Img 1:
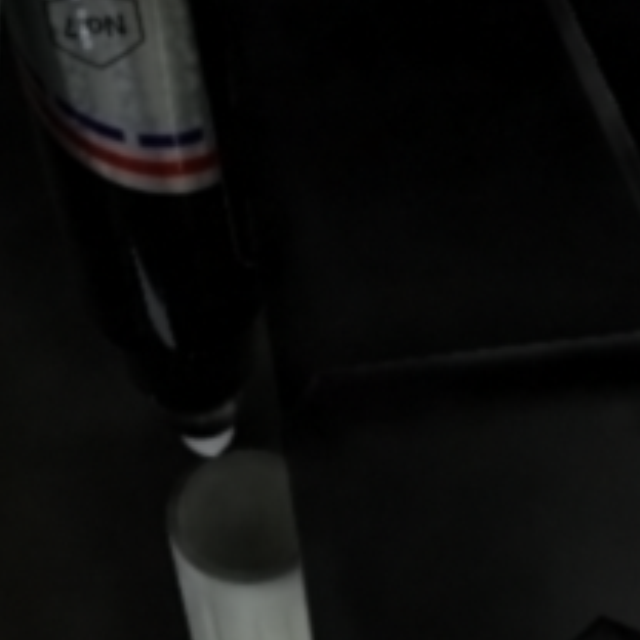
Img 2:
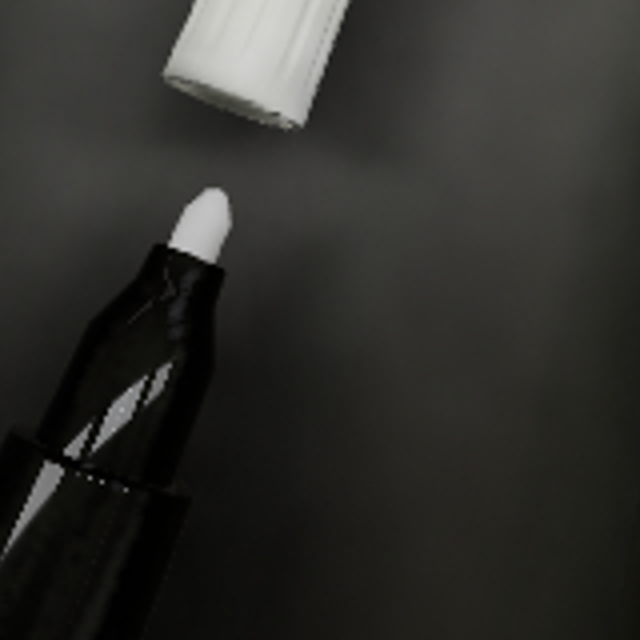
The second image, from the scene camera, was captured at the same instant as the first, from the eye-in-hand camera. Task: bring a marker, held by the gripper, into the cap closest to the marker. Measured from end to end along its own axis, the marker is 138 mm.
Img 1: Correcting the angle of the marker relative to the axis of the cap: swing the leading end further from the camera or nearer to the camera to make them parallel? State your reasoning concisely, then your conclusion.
If it were straight, the marker would be seen about 43° from end-on
It's seen about 34° from end-on
Its tail end leans 43 - 34 = 9° nearer to the camera, so its leading end points further from the camera
So: nearer
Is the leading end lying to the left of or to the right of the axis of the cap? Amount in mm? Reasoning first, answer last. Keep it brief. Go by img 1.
Leading end at (211, 448), cap at (247, 508)
Gap along the axis ≈ 7.1 mm
Pushed straight in, it lands at (224, 514)
Its miss has a component of 23.3 px to the left
Scale that way ≈ 12.07 px/mm
Offset = 23.3 / 12.07 = 1.9 mm
So: left, 1.9 mm
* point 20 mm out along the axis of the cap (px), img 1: (210, 317)
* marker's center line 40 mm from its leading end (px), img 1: (135, 92)
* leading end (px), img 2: (219, 189)
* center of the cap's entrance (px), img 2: (231, 104)
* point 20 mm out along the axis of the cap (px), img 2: (138, 335)
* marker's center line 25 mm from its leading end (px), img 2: (77, 520)
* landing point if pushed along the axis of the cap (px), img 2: (250, 111)
